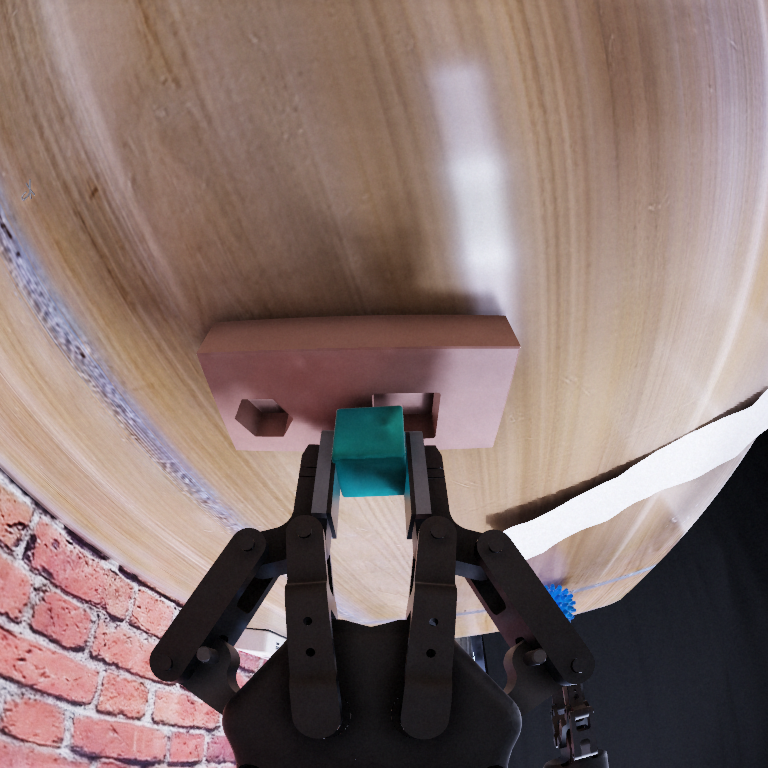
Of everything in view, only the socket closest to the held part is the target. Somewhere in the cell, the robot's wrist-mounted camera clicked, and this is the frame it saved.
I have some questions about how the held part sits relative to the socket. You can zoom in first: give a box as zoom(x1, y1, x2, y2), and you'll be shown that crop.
zoom(270, 340, 480, 550)
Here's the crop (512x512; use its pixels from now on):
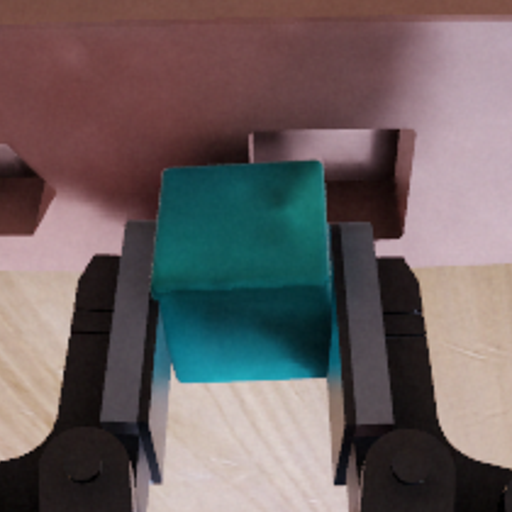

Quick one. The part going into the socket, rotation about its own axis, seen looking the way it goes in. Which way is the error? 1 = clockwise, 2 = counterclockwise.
2

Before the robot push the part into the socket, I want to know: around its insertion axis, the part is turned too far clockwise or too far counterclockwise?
Too far counterclockwise

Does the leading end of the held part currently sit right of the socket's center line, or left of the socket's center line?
Left

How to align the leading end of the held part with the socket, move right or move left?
Right

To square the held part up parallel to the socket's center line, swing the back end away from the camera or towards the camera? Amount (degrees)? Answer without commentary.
0 degrees

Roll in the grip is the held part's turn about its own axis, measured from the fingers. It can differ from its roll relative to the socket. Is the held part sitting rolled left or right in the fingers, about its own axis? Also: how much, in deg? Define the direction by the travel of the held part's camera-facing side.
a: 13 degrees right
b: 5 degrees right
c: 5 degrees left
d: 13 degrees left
c

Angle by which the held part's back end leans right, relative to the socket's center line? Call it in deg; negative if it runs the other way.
0

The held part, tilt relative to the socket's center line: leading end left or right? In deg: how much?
0 degrees

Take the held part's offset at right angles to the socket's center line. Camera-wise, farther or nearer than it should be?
Farther

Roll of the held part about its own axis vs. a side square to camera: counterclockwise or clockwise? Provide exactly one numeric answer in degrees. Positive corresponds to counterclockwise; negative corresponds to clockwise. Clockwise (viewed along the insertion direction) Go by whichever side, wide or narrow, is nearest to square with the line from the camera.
6
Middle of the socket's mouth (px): (330, 189)
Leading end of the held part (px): (249, 215)
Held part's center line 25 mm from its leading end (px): (247, 335)
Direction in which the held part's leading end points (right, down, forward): [-0.01, -0.66, 0.75]
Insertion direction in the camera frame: [-0.01, -0.66, 0.75]
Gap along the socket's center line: 4 mm
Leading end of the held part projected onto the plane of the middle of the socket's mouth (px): (249, 198)
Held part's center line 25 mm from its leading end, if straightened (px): (247, 335)
